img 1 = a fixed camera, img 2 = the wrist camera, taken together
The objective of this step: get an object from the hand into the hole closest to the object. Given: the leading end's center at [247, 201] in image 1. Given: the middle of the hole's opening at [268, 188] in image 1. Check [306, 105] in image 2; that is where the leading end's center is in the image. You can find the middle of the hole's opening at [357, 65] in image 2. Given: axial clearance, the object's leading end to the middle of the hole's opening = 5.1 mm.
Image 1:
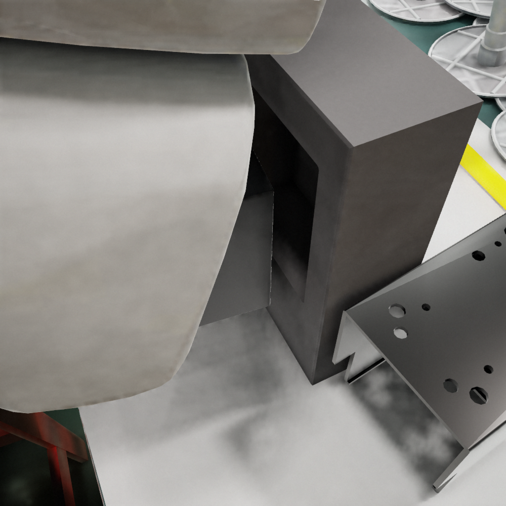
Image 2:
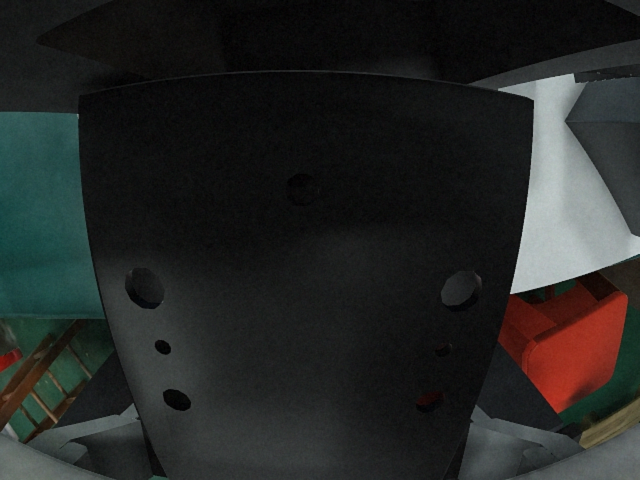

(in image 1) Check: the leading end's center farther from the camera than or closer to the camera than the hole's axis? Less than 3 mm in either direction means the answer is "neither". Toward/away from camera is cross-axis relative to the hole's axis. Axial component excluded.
farther

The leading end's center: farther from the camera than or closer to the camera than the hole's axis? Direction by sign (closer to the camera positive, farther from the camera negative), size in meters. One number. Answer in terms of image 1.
-0.0175

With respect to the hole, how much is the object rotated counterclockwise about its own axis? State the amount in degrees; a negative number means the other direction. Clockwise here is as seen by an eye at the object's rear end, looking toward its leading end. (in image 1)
0

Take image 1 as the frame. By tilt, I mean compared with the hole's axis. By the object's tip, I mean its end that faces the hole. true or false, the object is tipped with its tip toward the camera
true

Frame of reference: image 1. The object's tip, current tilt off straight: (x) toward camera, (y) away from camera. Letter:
x

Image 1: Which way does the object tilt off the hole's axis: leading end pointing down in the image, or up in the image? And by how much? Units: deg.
down, 5°

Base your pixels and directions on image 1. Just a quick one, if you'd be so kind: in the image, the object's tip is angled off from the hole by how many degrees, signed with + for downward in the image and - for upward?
+5°

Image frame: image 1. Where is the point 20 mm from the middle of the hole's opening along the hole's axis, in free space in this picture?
[222, 204]

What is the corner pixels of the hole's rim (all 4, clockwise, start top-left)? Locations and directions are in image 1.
[229, 58], [319, 167], [303, 304], [237, 201]

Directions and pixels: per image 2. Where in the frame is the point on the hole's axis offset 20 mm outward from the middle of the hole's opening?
[368, 171]

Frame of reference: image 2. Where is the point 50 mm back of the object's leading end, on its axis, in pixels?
[305, 309]

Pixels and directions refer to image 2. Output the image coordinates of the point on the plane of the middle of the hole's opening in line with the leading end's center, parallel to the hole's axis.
[304, 83]

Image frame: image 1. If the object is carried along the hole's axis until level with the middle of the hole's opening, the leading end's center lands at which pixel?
[257, 197]

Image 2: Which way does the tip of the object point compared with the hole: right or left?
Right

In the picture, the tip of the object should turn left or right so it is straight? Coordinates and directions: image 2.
left
